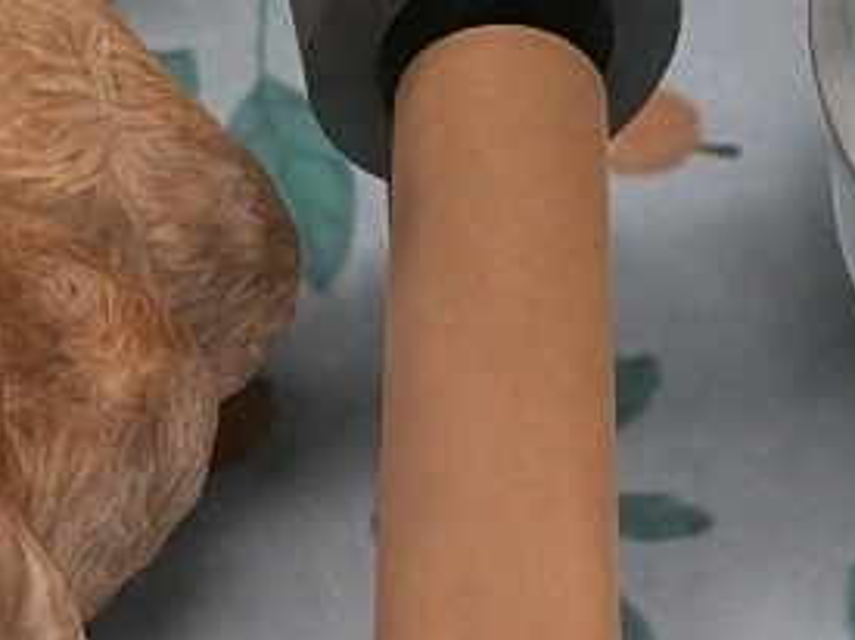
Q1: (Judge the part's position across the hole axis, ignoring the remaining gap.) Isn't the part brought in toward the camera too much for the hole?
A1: No

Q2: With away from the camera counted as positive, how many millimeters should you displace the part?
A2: -3 mm

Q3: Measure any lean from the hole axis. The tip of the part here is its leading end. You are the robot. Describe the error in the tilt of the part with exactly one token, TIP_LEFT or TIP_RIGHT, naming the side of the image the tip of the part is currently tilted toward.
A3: TIP_RIGHT

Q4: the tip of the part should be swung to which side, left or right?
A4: left

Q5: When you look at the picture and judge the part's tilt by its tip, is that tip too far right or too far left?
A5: The tip is too far right.

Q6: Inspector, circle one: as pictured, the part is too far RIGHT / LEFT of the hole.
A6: Left

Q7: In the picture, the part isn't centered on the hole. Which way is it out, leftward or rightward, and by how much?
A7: Leftward, 1 mm

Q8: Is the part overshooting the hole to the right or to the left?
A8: left
